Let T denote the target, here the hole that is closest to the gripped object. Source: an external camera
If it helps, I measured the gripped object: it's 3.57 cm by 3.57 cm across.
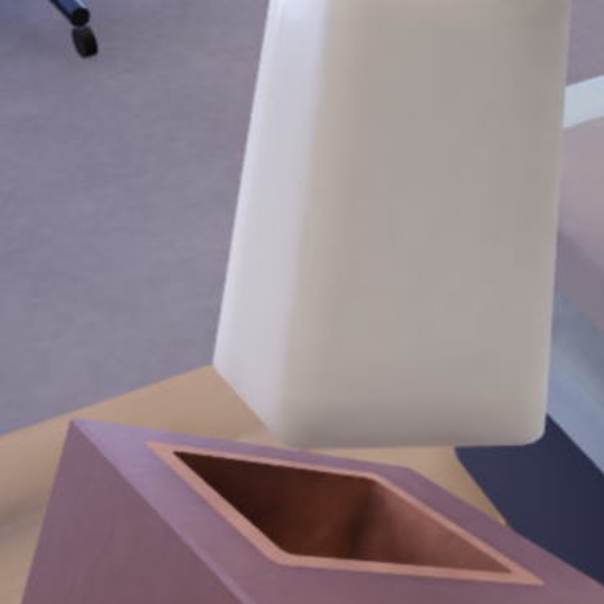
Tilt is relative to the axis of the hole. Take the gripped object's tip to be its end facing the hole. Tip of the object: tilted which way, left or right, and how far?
10° to the right

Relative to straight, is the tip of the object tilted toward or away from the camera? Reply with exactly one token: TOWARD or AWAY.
AWAY

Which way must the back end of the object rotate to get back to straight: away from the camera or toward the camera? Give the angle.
Away from the camera, 7°
